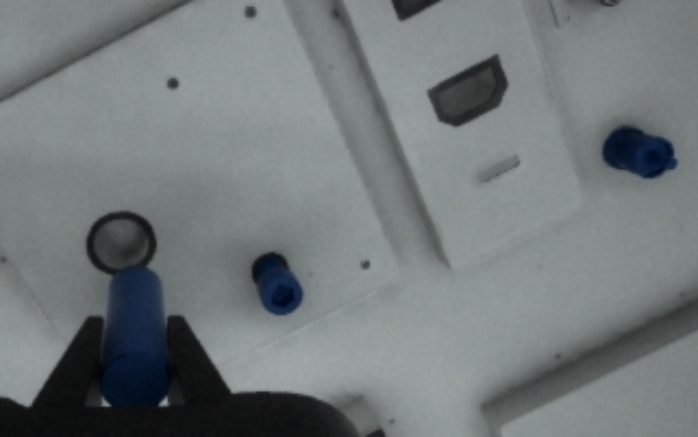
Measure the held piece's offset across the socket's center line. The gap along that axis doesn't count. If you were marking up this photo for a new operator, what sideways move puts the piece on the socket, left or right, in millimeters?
Left, 4.0 mm
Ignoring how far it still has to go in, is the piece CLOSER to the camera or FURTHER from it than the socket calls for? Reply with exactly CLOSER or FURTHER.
FURTHER
